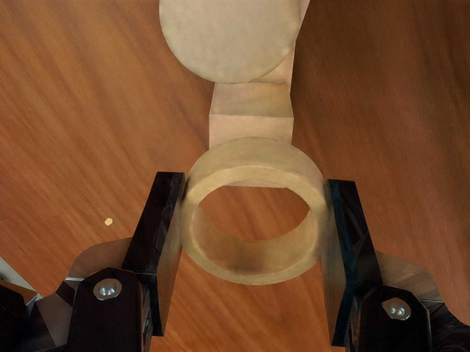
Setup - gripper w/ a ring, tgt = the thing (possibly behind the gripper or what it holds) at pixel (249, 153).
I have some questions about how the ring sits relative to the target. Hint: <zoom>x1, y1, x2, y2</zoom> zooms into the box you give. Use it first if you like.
<zoom>170, 60, 400, 290</zoom>
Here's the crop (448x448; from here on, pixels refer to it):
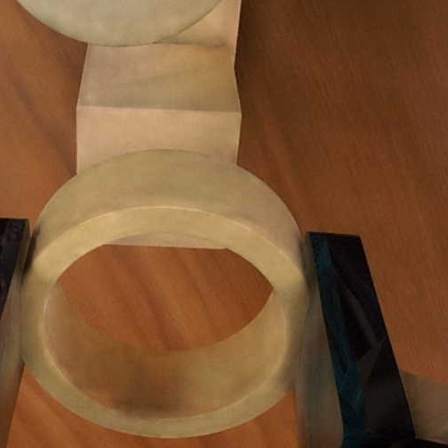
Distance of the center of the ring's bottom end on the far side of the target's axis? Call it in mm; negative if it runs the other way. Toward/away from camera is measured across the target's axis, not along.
-3.0
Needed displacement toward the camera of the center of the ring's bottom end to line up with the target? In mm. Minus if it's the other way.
-3.0
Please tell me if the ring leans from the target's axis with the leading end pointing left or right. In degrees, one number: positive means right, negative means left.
1
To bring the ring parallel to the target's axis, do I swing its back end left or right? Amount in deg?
right, 1 deg
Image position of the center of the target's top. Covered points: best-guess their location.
(155, 182)
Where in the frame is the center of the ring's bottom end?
(165, 266)
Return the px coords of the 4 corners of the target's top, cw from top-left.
(74, 107), (243, 113), (228, 251), (76, 245)
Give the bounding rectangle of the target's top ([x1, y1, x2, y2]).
[74, 107, 243, 251]
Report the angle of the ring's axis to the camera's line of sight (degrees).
37 deg
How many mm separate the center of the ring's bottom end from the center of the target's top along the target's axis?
28.8 mm
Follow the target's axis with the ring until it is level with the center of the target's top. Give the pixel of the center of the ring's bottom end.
(165, 168)
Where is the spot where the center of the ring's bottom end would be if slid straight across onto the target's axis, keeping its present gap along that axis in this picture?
(153, 282)
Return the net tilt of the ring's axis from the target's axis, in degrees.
1 deg
